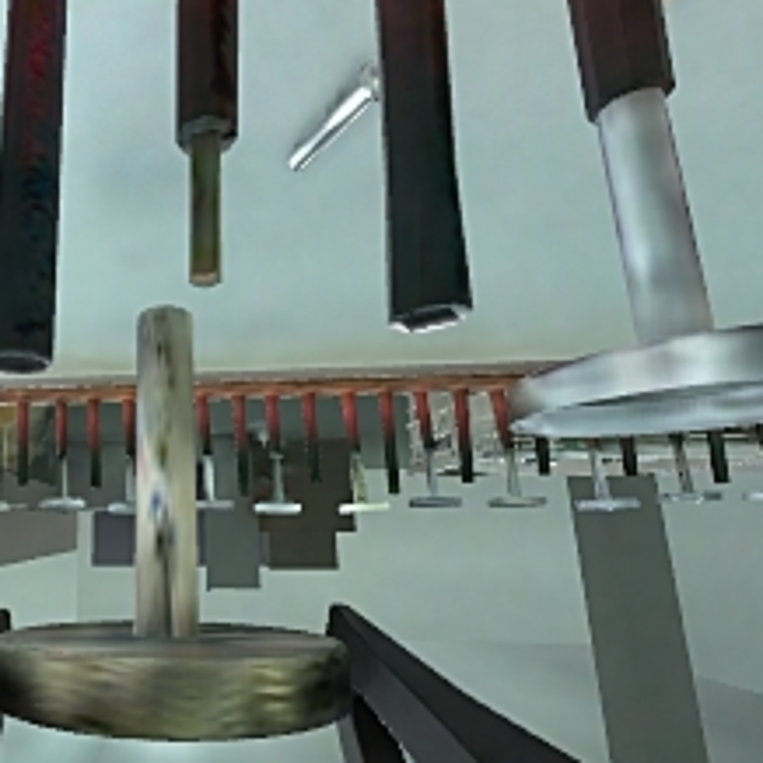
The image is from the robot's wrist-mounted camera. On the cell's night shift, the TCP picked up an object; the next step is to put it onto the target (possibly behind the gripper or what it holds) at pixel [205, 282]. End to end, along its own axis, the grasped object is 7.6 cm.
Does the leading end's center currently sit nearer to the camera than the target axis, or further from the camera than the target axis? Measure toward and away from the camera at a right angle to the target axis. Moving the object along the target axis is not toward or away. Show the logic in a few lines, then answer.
Leading end at (165, 318), target at (205, 282)
Gap along the axis ≈ 12.9 mm
Pushed straight on, it lands at (164, 265)
Its miss has a component of 18.9 px nearer to the camera
Scale that way ≈ 1.93 px/mm
Offset = 18.9 / 1.93 = 9.8 mm
Final answer: nearer

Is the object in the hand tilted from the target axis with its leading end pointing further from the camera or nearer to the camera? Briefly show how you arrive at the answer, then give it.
If it were straight, the object would be seen about 68° from end-on
It's seen about 63° from end-on
Its tail end leans 68 - 63 = 5° nearer to the camera, so its leading end points further from the camera
Final answer: further

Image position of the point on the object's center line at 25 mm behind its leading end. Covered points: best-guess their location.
(165, 425)

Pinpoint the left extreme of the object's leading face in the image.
(138, 319)

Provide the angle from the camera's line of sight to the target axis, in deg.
65

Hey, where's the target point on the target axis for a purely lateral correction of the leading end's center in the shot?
(207, 332)

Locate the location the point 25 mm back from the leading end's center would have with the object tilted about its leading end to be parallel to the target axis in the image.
(167, 427)
